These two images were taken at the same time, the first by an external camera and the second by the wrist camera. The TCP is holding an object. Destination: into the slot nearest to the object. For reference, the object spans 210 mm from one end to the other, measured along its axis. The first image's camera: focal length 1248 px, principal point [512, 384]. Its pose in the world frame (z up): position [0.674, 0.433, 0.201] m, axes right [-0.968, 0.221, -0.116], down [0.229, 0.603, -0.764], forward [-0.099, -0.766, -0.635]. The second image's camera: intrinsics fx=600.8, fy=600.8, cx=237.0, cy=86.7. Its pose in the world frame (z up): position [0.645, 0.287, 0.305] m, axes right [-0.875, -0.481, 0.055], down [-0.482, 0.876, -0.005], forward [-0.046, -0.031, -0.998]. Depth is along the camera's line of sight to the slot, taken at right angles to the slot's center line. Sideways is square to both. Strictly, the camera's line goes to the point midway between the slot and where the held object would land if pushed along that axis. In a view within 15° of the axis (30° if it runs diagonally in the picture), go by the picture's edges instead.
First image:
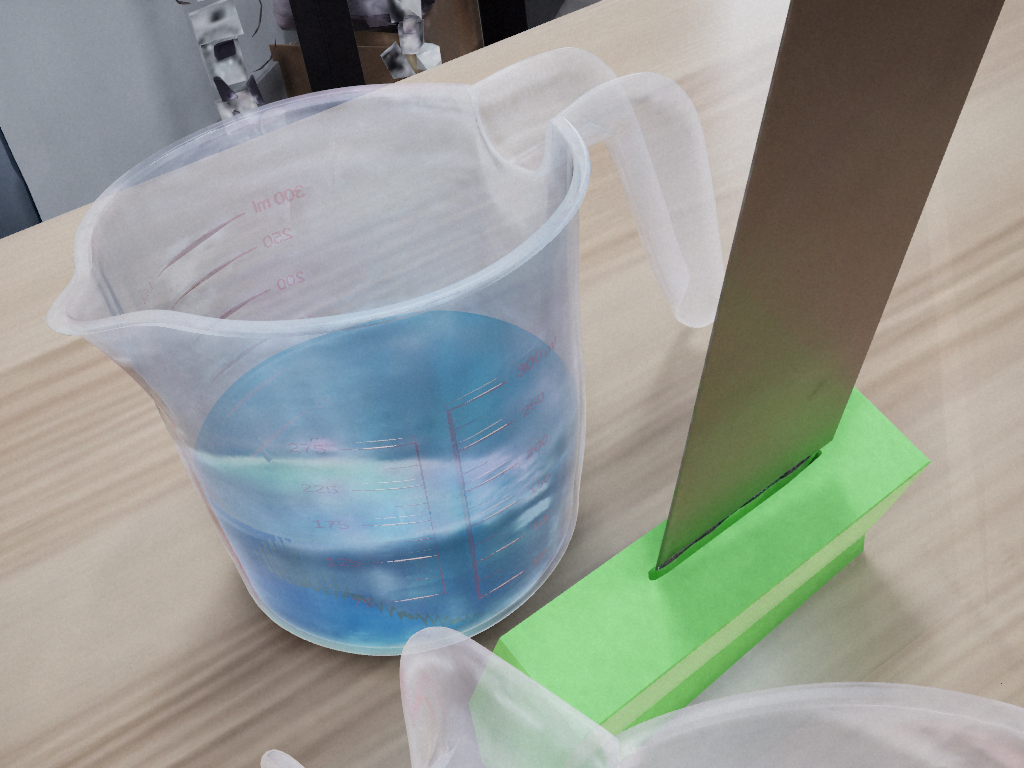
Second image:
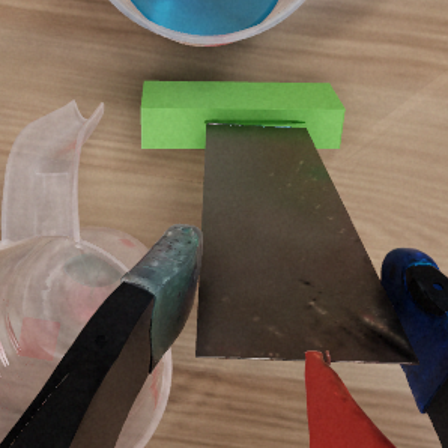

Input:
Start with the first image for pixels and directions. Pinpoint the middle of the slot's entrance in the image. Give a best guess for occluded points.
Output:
[739, 511]

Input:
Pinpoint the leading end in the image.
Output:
[746, 504]

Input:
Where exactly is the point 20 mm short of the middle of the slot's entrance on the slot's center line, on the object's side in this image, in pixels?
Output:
[781, 452]

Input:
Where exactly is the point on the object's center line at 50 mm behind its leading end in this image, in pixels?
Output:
[814, 304]

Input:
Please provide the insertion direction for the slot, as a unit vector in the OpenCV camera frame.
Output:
[-0.19, 0.56, 0.81]

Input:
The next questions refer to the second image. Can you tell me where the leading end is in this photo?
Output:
[256, 125]

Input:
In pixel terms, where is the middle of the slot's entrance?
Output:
[255, 121]

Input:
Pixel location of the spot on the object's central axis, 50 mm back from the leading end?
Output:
[269, 167]

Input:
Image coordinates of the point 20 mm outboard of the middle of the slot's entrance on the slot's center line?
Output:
[261, 143]

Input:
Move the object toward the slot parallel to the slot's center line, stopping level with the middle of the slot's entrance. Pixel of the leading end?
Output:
[255, 122]

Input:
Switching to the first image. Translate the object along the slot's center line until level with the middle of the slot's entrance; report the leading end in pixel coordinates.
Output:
[740, 512]
